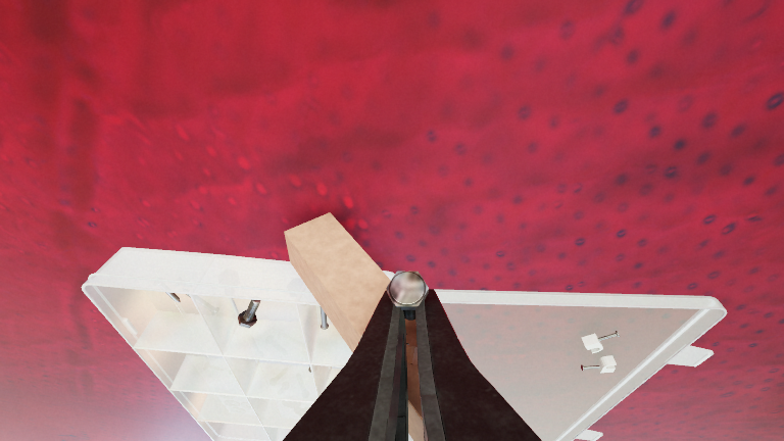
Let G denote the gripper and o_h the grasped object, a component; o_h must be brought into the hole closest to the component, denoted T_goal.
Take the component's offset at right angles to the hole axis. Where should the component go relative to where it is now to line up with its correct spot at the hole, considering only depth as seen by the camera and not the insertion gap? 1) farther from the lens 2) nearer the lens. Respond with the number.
2
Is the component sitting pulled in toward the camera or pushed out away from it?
Pushed out away from the camera, 5.5 mm.
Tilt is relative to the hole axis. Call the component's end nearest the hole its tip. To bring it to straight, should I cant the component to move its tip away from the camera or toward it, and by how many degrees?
Tip toward the camera, 16°
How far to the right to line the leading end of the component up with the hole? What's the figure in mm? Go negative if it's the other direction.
3.2
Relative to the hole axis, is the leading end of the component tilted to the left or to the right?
Right
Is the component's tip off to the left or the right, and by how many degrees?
The right, 5°
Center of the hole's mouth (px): (413, 355)
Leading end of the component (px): (410, 313)
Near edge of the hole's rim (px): (411, 364)
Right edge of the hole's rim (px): (423, 357)
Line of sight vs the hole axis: 27°
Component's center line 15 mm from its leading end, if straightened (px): (415, 283)
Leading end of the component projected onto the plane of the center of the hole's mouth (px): (406, 337)
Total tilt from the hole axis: 16°
